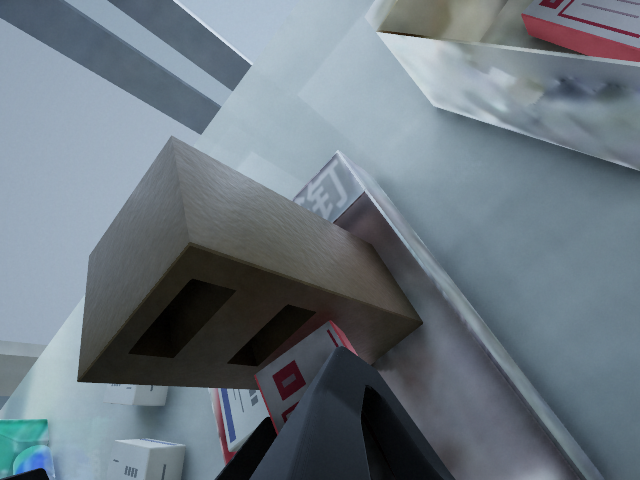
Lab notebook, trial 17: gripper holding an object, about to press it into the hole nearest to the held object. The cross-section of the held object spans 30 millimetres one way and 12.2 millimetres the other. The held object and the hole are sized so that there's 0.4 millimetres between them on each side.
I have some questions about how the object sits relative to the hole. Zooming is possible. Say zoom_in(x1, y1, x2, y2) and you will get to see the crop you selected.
zoom_in(130, 240, 370, 480)
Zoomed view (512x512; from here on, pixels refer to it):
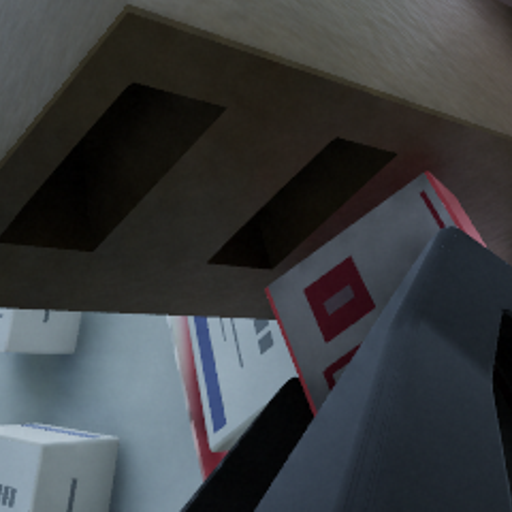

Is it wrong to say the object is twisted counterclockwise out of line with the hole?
Yes

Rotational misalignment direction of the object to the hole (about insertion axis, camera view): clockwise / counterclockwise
clockwise

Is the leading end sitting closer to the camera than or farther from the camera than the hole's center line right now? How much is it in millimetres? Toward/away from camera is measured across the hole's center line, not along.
farther, 7.9 mm

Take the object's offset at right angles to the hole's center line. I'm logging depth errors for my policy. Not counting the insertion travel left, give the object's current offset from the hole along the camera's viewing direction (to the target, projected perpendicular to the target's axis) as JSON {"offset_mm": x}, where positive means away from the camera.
{"offset_mm": 7.9}

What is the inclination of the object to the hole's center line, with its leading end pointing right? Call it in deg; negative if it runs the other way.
-6

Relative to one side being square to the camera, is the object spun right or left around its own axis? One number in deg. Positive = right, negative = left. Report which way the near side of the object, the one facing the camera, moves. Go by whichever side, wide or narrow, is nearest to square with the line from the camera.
-15
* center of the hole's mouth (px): [300, 208]
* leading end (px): [362, 239]
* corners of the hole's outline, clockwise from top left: [204, 263], [334, 136], [398, 153], [272, 269]
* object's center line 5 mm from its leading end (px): [376, 267]
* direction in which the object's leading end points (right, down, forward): [-0.45, -0.63, 0.63]
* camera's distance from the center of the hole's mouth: 11.9 cm
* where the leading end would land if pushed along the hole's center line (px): [353, 215]
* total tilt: 6 deg
